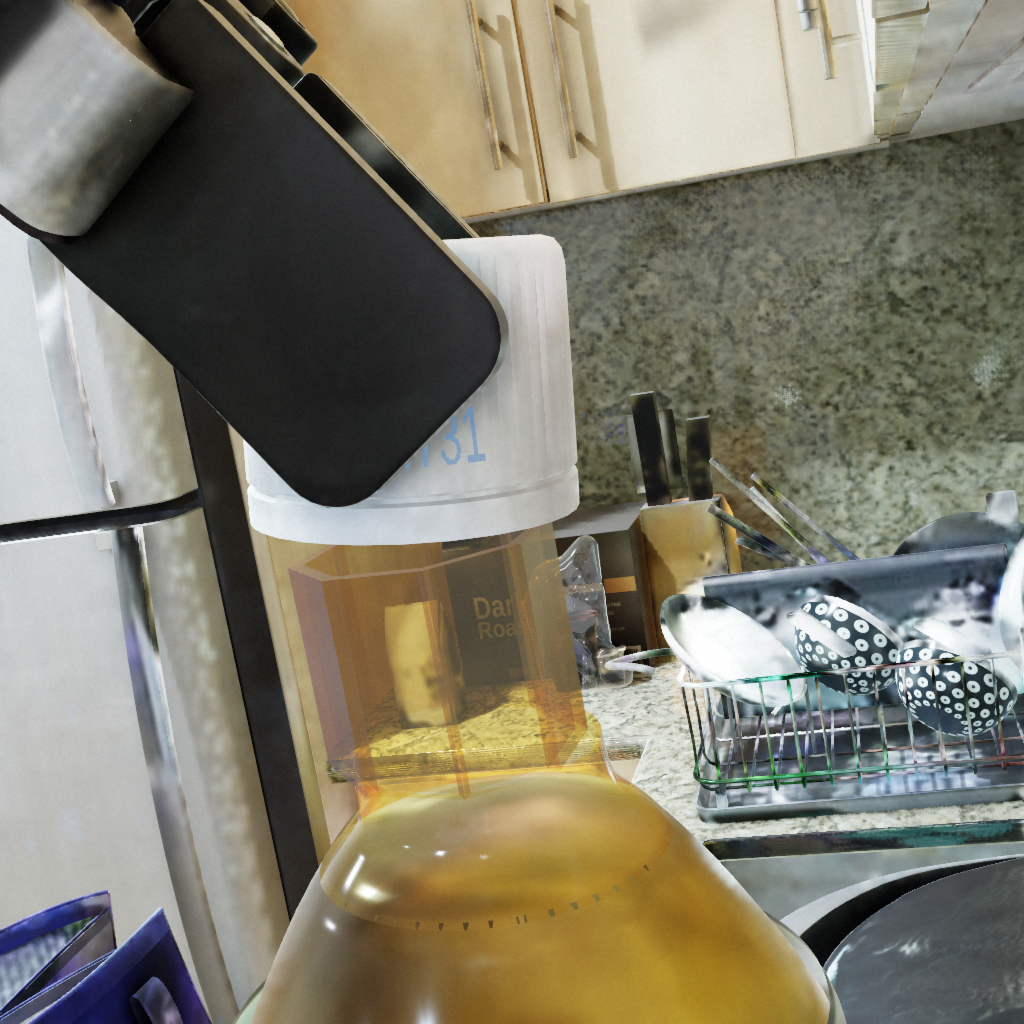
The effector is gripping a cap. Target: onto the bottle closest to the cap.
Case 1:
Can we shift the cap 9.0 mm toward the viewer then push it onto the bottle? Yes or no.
No. That move goes the wrong way. Tilt the cap's upper end 6° to the left, pivoting on its leading end. Shift the cap 9.0 mm away from the viewer. Then push it straight on.
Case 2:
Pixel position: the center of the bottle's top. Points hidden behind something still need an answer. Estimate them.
(419, 542)
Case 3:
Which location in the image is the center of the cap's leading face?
(415, 510)
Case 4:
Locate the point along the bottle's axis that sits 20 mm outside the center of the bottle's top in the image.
(382, 345)
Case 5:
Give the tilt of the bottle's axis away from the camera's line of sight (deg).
80
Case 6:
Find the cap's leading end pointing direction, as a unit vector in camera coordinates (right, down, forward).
[0.06, 0.98, 0.19]
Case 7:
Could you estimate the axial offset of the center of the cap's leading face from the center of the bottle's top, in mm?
4.7
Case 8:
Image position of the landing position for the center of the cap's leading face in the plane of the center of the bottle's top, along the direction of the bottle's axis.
(424, 558)
